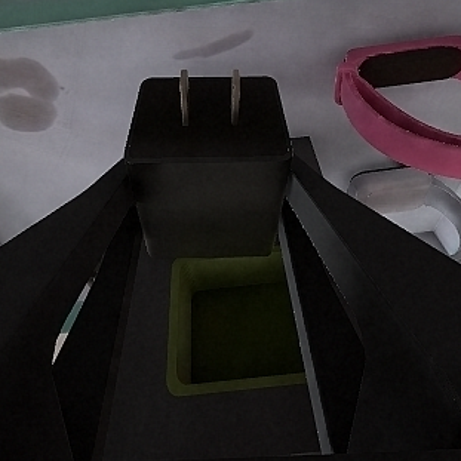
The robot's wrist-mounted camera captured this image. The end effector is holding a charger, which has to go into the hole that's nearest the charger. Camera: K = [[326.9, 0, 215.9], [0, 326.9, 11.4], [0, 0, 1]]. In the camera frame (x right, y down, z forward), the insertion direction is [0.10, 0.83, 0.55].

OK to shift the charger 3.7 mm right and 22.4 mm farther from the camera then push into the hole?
No. That move goes the wrong way. Tilt the charger's back end 6° left, pivoting on its leading end. Turn it 2° counterclockwise, as seen from its back end. Shift the charger 3.7 mm right and 22.4 mm closer to the camera. Then push it straight in.
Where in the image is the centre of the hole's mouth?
(241, 310)
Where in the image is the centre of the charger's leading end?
(210, 211)
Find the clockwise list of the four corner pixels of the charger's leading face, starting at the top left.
(158, 174), (262, 172), (274, 257), (146, 260)
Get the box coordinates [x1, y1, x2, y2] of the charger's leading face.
[146, 172, 274, 260]
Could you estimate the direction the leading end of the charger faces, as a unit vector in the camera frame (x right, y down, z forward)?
[0.00, 0.84, 0.54]
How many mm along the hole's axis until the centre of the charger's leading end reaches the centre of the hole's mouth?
Can't tell exactly from nearly end-on: roughly 18 to 34 mm. A look from the side would help.
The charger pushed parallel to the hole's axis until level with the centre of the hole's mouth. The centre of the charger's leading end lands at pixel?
(217, 240)
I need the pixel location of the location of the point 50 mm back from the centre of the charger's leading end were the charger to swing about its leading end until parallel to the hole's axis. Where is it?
(190, 121)
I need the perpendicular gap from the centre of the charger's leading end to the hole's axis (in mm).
22.7 mm
